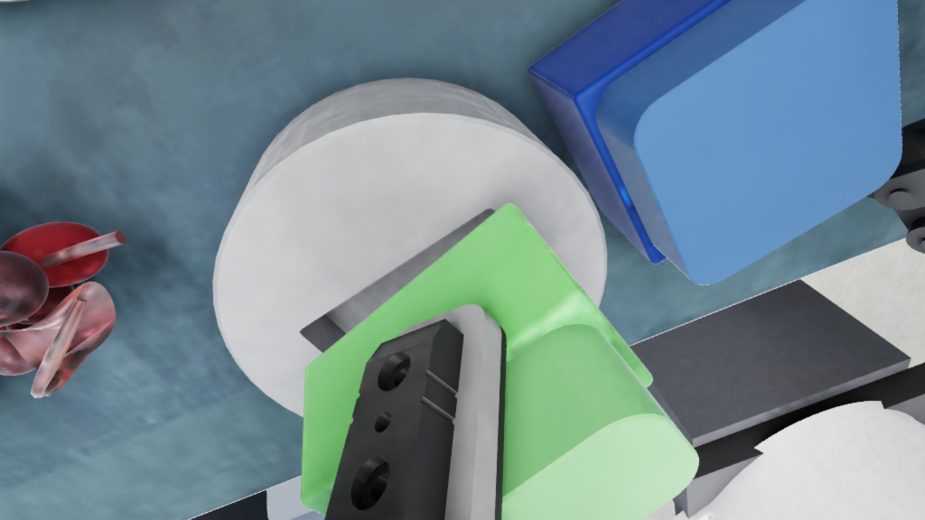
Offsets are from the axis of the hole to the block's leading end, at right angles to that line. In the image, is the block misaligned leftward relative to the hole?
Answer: No
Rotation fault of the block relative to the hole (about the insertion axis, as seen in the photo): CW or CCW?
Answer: CCW
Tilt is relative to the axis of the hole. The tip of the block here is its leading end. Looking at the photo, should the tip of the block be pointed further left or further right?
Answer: It should be pointed further right.
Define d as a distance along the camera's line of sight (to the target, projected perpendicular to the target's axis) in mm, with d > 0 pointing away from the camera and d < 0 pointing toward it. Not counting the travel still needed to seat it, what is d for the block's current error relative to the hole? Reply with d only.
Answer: -9
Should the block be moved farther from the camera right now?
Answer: Yes
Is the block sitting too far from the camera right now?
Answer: No
